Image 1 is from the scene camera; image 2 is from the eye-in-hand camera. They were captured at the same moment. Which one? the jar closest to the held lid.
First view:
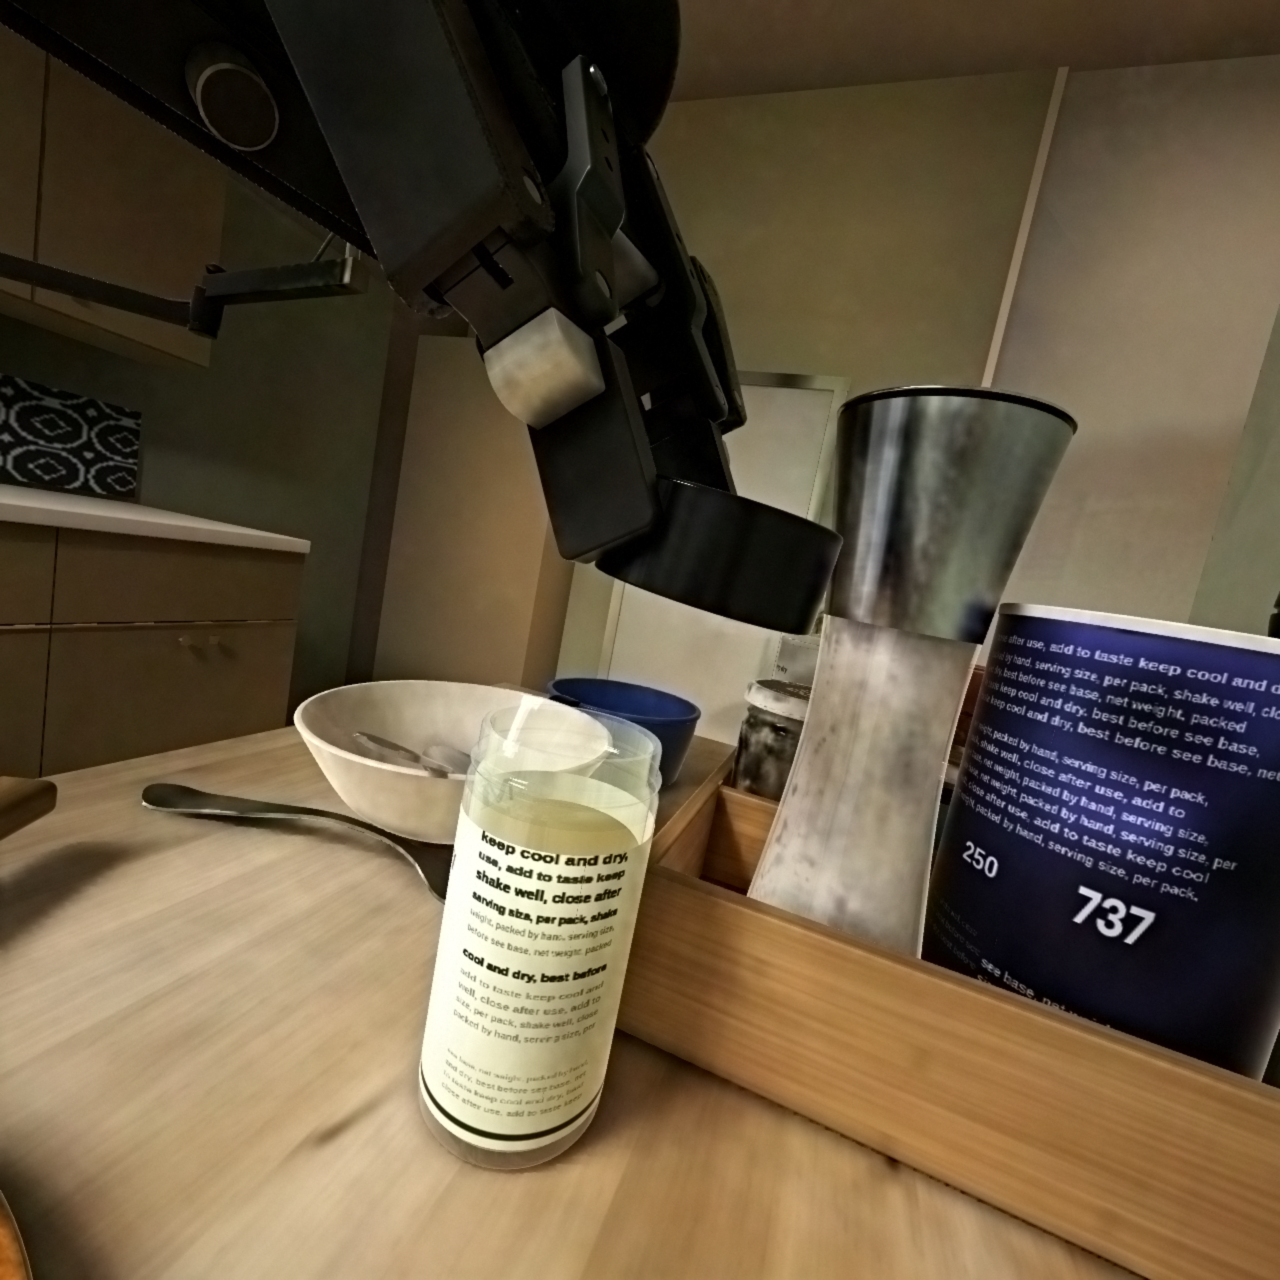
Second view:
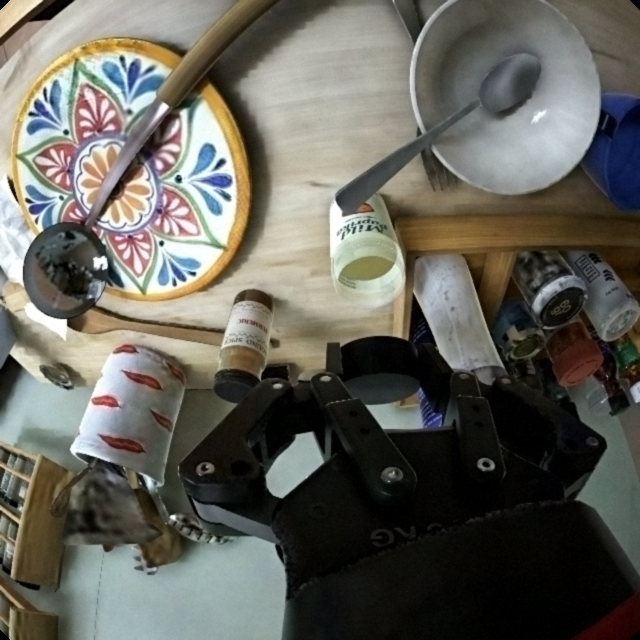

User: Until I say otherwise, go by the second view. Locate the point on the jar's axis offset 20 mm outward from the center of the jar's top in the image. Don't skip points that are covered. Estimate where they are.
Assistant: (373, 306)
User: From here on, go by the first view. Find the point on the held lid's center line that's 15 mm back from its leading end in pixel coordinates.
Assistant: (722, 532)
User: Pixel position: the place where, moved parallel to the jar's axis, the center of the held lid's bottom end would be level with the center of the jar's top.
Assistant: (669, 758)
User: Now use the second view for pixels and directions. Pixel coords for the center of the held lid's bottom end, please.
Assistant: (375, 357)
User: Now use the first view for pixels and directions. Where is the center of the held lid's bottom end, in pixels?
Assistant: (701, 598)
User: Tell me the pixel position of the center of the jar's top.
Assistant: (574, 729)
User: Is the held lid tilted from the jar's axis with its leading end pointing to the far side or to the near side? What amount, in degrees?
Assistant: 4 degrees to the far side
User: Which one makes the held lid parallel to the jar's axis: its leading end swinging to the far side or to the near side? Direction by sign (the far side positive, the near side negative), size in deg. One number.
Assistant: -4
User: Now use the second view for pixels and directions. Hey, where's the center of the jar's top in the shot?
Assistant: (370, 283)
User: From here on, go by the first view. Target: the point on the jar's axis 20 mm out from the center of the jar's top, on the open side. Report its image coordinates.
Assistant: (588, 648)
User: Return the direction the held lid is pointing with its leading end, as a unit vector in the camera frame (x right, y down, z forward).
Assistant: [-0.30, 0.94, 0.18]
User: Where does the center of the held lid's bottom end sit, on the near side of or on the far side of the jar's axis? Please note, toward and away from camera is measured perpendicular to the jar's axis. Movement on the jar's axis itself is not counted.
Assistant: Near side
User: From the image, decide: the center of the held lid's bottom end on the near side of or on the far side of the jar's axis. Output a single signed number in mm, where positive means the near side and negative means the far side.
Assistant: 9.3
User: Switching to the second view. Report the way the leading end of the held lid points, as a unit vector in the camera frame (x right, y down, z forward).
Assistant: [0.02, -0.82, 0.57]
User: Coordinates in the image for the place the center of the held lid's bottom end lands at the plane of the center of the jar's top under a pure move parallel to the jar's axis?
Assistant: (369, 311)
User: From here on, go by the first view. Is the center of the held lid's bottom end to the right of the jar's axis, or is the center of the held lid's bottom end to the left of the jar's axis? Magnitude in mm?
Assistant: 23.2 mm right
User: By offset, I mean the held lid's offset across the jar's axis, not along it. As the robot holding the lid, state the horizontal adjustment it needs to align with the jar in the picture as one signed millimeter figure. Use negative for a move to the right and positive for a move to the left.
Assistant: +23.2 mm
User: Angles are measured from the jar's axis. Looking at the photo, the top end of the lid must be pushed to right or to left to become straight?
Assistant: left
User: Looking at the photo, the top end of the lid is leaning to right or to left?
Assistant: right
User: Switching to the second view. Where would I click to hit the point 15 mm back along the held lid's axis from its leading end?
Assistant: (377, 381)
